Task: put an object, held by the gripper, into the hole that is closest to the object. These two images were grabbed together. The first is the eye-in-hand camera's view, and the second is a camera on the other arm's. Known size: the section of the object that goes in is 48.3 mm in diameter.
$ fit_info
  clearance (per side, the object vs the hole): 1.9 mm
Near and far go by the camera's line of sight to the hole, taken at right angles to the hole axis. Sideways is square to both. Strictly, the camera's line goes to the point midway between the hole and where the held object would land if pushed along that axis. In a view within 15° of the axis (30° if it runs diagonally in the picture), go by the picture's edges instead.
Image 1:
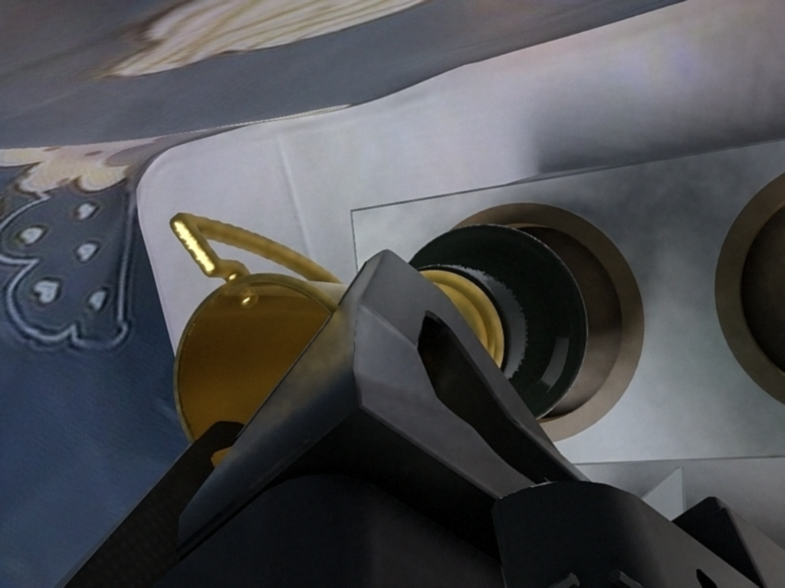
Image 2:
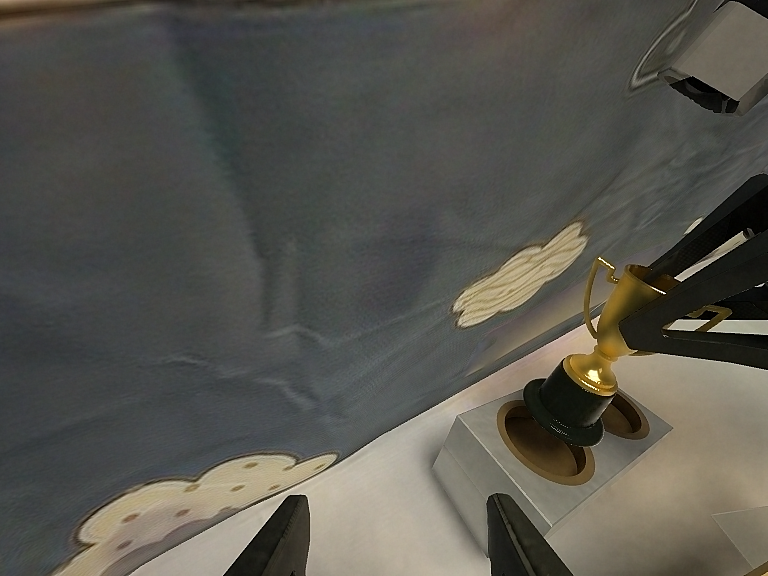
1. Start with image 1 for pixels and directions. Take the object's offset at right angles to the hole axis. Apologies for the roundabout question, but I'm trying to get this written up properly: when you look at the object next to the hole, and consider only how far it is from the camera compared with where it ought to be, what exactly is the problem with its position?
It's too far from the camera
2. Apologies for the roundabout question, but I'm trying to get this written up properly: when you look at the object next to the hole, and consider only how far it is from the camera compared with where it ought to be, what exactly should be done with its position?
Move it closer to the camera
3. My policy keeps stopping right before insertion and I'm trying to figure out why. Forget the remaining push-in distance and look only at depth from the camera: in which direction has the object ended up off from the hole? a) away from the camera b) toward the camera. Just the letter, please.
a
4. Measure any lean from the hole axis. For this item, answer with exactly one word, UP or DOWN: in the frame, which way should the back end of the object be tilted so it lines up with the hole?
UP
